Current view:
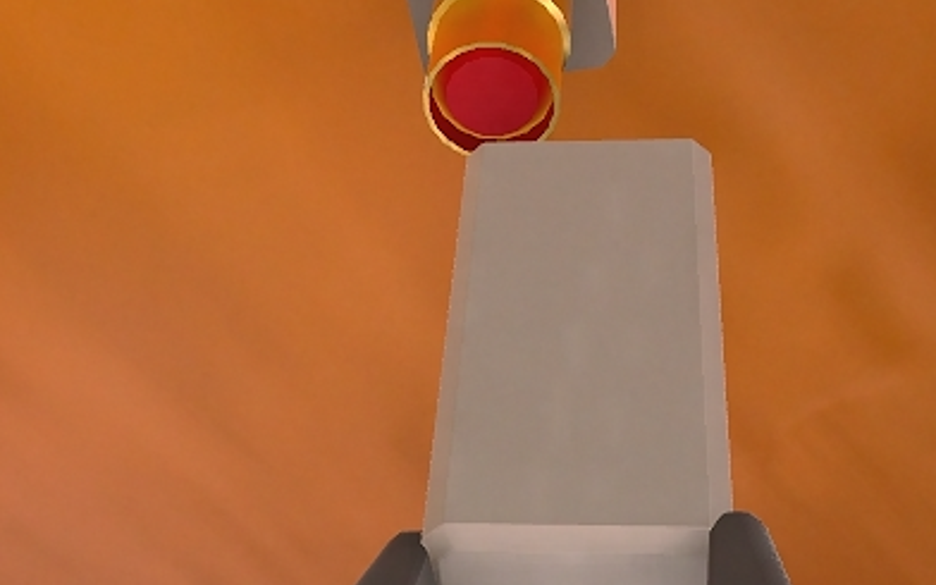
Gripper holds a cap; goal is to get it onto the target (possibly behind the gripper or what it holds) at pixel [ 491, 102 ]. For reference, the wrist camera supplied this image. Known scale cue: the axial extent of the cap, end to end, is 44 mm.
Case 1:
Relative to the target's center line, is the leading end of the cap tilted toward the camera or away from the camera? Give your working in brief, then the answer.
If it were straight, the cap would be seen about 35° from end-on
It's seen about 41° from end-on
Its tail end leans 41 - 35 = 6° away from the camera, so its leading end points toward the camera
Final answer: Toward
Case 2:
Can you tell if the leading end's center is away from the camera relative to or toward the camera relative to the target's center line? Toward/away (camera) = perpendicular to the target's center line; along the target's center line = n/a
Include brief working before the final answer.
Leading end at [591, 233], target at [491, 102]
Gap along the axis ≈ 12.7 mm
Pushed straight on, it lands at [592, 159]
Its miss has a component of 49.6 px away from the camera
Scale that way ≈ 8.86 px/mm
Offset = 49.6 / 8.86 = 5.6 mm
Final answer: Away
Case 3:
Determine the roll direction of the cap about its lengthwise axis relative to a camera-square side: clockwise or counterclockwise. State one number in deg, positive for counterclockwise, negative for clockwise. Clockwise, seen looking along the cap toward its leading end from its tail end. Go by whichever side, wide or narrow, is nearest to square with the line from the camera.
3
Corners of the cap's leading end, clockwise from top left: [464, 142], [711, 138], [709, 319], [482, 319]
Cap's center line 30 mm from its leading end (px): [584, 488]
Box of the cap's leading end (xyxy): [464, 138, 711, 319]
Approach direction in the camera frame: [0.10, -0.52, 0.85]
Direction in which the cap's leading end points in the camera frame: [0.10, -0.61, 0.79]
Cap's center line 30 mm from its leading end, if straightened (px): [586, 457]
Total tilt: 6 degrees
